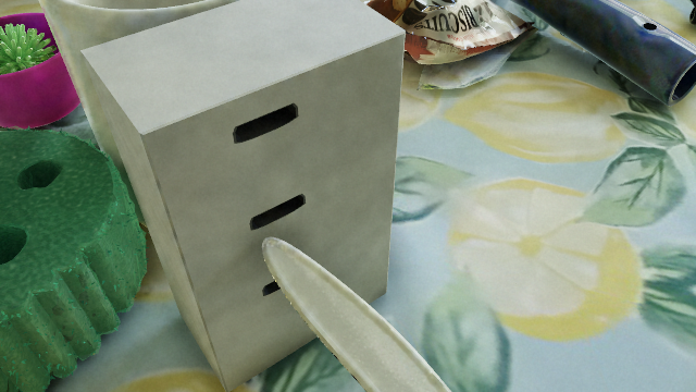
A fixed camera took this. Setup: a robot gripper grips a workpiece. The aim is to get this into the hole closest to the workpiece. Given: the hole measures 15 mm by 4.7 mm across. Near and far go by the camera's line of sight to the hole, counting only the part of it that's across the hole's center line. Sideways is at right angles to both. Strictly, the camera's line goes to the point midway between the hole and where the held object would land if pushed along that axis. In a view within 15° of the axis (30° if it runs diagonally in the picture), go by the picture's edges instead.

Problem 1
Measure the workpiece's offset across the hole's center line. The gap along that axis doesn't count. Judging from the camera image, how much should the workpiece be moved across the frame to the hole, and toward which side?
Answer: 6.9 mm toward the right
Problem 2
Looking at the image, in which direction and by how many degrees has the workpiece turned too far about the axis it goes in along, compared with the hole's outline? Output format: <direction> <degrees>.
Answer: counterclockwise 8
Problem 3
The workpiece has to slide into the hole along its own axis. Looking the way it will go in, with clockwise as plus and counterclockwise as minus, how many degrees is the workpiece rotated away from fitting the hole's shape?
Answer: -8°
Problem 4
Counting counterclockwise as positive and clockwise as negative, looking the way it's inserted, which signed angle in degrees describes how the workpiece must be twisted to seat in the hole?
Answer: -8°
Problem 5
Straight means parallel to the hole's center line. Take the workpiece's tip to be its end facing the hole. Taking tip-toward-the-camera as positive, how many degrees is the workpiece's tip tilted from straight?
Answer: 13 degrees
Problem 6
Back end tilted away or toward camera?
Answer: away
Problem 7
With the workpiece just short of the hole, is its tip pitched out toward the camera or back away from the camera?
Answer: Out toward the camera
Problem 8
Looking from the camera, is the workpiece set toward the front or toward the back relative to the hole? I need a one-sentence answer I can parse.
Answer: It is set toward the back.
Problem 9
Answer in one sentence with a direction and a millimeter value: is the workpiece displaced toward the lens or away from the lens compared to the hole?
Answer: It is displaced 1.8 mm away from the lens.
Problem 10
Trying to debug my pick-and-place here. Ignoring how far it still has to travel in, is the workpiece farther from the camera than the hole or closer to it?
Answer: Farther
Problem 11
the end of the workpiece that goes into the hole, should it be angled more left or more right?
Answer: right
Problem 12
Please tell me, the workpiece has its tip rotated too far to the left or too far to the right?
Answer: Too far to the left.
